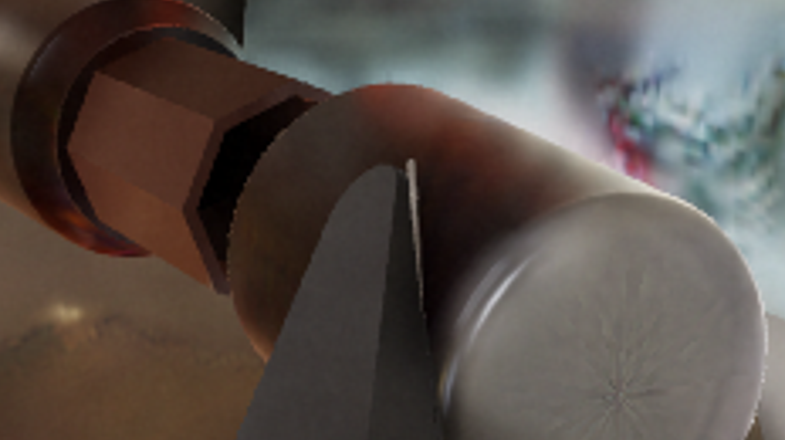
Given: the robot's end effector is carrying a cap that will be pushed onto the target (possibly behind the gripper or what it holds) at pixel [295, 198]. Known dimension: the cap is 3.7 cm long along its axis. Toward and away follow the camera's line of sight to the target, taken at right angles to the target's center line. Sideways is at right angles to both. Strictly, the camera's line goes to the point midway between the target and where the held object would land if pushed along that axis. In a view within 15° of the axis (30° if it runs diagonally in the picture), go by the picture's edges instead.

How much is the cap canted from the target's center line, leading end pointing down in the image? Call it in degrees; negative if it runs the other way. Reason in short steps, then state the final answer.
Leading end at (377, 241)
30 mm back along its center line: (559, 355)
If it were straight, that would be at (571, 333)
The difference has a component of 25.6 px down in the image
At about 13.48 px/mm, that's 25.6 / 13.48 = 1.9 mm
Its rear end leans asin(1.9 / 30) = 4° that way, so its leading end points up in the image
Answer: -4
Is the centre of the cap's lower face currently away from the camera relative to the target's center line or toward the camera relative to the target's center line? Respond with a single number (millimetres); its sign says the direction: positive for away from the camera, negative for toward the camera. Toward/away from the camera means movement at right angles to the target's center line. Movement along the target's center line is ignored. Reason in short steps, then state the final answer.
Leading end at (377, 241), target at (295, 198)
Gap along the axis ≈ 21.2 mm
Pushed straight on, it lands at (273, 193)
Its miss has a component of 22.1 px toward the camera
Scale that way ≈ 8.85 px/mm
Offset = 22.1 / 8.85 = 2.5 mm
Answer: -2.5
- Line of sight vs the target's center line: 29 degrees
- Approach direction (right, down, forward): [-0.50, -0.20, 0.84]
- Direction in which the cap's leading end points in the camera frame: [-0.47, -0.26, 0.84]
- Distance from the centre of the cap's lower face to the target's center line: 2.5 mm
